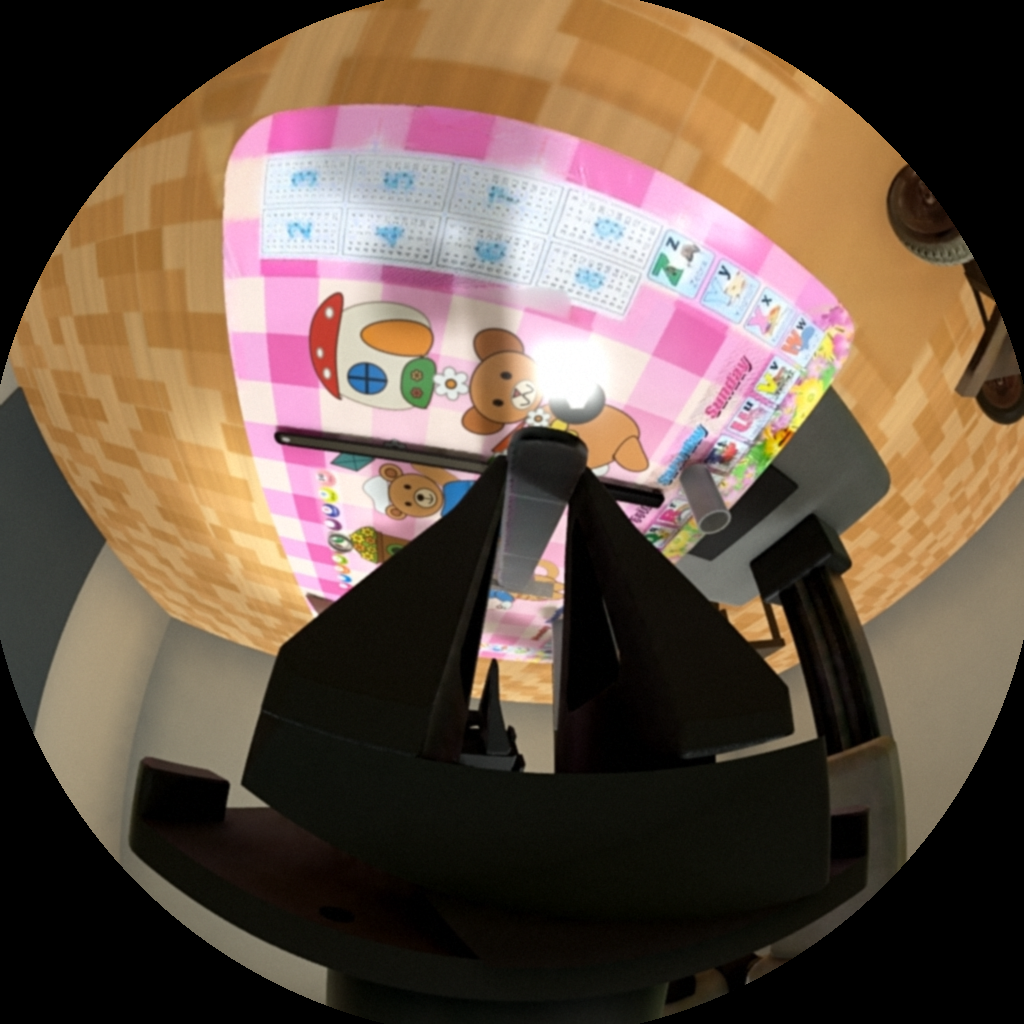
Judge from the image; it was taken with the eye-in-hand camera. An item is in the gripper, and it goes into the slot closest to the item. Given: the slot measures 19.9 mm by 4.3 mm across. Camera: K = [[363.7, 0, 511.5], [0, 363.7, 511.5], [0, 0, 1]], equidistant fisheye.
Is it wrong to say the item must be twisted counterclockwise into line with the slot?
No
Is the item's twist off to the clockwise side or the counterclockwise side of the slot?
clockwise
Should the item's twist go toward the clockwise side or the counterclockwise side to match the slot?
counterclockwise
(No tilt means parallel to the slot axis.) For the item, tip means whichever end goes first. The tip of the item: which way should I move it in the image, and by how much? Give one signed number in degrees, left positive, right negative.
9°
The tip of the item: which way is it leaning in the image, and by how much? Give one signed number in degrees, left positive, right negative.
-9°
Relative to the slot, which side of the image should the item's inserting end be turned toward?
Left
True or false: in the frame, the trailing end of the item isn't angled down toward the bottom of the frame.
True
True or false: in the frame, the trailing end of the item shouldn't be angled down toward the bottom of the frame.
False
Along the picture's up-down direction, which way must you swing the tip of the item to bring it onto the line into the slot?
Upward
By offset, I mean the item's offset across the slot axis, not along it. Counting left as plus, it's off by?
-4 mm
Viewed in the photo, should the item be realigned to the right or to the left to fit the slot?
Left
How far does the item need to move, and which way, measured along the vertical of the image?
1 mm toward the top
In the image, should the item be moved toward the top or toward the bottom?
Top
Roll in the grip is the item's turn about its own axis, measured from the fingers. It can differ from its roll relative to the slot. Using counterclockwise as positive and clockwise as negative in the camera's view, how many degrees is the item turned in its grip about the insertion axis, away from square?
-5°
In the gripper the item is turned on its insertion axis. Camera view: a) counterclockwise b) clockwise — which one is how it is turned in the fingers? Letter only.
b
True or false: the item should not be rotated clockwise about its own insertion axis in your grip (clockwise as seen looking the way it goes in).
True
